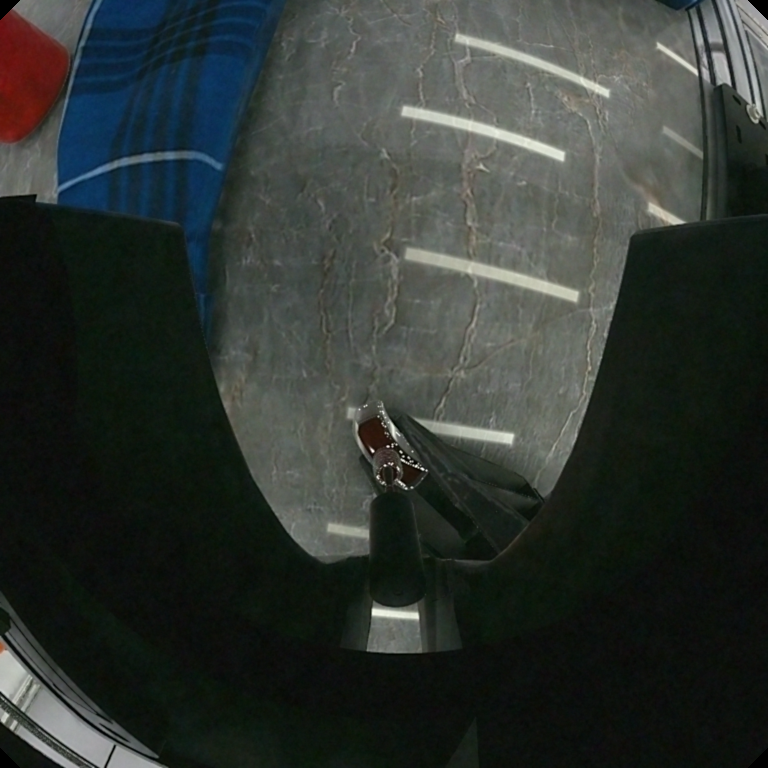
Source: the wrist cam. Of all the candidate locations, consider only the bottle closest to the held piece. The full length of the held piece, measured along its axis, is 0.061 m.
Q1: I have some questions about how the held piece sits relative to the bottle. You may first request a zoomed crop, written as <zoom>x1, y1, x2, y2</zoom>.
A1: <zoom>330, 410, 430, 510</zoom>
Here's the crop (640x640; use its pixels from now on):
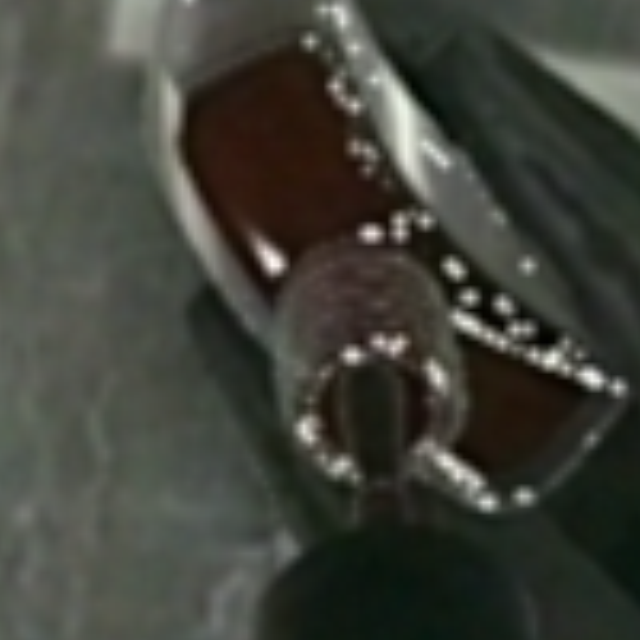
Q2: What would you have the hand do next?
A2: Tilt the held piece's tail end 5 degrees closer to the camera, pivoting on its leading end. Move the held piece 3.2 mm farther from the camera. Then push it straight in.
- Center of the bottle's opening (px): (373, 411)
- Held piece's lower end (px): (368, 380)
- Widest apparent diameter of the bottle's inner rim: 117 px
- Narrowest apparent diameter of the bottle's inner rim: 100 px
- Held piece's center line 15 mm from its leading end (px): (380, 524)
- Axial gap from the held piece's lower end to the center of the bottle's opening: 1.9 mm
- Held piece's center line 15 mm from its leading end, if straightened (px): (374, 505)
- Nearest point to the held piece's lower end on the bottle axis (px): (374, 425)
